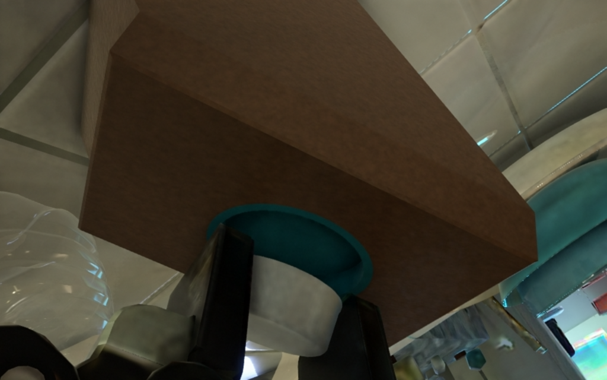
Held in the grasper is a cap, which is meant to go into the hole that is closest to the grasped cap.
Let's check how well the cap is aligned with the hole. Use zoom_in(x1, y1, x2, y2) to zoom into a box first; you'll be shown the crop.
zoom_in(120, 100, 400, 380)
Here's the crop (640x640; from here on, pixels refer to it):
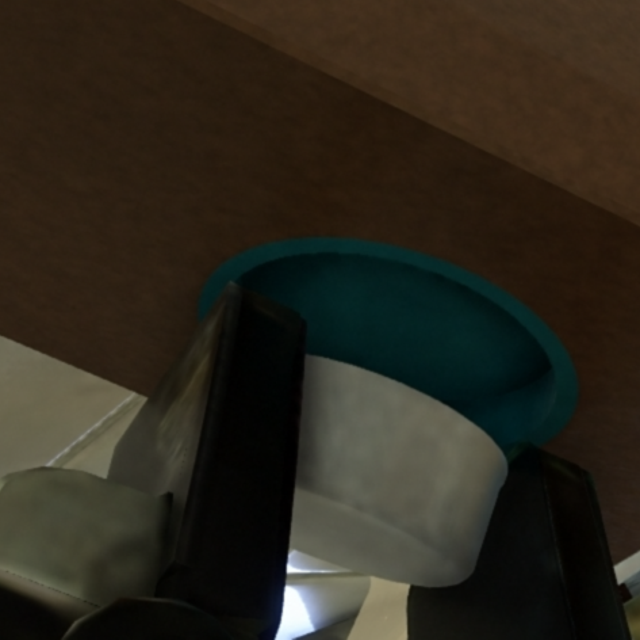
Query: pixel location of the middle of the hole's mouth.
[384, 362]
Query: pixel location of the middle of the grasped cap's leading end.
[365, 421]
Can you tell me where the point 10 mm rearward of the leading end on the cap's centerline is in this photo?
[327, 523]
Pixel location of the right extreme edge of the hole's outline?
[551, 410]
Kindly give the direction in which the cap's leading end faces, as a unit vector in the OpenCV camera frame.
[0.32, -0.82, 0.47]
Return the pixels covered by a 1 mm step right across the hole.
10.7
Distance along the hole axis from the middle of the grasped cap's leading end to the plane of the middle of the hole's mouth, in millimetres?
4.9 mm
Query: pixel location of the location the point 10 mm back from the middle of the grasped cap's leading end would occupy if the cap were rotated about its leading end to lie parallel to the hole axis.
[337, 518]
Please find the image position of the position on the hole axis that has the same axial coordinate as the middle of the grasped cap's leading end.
[371, 406]
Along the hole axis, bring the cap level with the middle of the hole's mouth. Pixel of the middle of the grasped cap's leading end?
[378, 377]
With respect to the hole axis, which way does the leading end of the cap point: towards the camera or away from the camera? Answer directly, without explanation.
Towards
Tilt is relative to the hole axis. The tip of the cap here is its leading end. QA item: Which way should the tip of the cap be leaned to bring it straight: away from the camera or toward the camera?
The tip should be leaned 11° away from the camera.
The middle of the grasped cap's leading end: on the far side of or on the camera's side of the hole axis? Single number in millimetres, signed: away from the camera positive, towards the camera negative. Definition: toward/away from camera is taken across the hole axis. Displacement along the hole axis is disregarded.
3.0
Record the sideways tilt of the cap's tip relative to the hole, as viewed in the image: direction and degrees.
Right, 4°
